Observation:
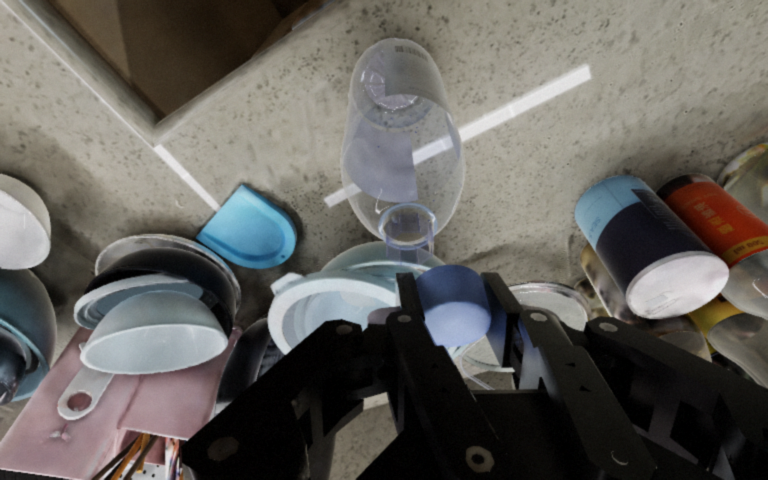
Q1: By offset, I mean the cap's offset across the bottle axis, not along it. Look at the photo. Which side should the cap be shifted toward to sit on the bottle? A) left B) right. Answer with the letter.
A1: A
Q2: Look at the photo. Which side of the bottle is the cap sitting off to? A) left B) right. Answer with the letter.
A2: B
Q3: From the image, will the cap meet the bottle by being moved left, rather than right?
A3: Yes
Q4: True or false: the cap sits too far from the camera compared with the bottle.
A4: False
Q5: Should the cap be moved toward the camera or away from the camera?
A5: away from the camera
